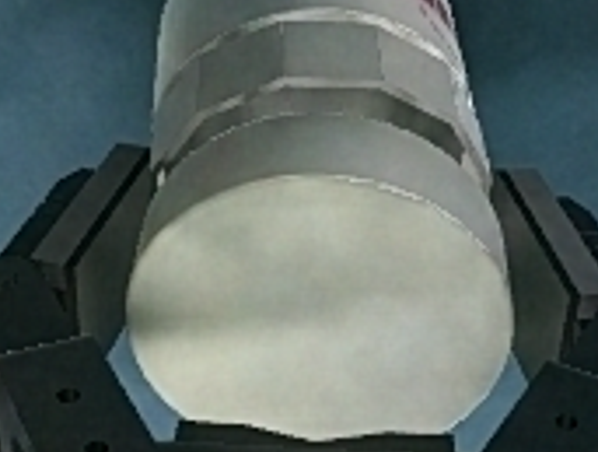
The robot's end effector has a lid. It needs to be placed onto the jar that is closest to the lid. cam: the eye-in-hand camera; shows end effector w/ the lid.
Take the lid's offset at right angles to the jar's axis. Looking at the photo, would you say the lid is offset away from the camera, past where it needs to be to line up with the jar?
Yes
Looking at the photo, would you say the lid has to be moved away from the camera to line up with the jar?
No
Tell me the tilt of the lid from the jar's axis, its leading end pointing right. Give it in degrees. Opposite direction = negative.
5
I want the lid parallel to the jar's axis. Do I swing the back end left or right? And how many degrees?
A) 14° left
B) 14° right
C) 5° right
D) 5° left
C
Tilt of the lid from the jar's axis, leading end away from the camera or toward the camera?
away
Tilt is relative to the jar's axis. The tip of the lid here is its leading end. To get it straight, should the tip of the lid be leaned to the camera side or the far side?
Lean it 9° to the camera side.
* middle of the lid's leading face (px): [322, 263]
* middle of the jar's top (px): [319, 210]
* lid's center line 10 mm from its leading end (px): [319, 308]
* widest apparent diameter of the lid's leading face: 361 px
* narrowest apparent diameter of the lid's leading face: 280 px
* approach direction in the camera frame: [-0.13, -0.58, 0.80]
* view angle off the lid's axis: 39°
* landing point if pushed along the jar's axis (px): [319, 230]
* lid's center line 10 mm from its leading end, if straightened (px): [326, 315]
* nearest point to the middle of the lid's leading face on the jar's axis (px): [322, 243]
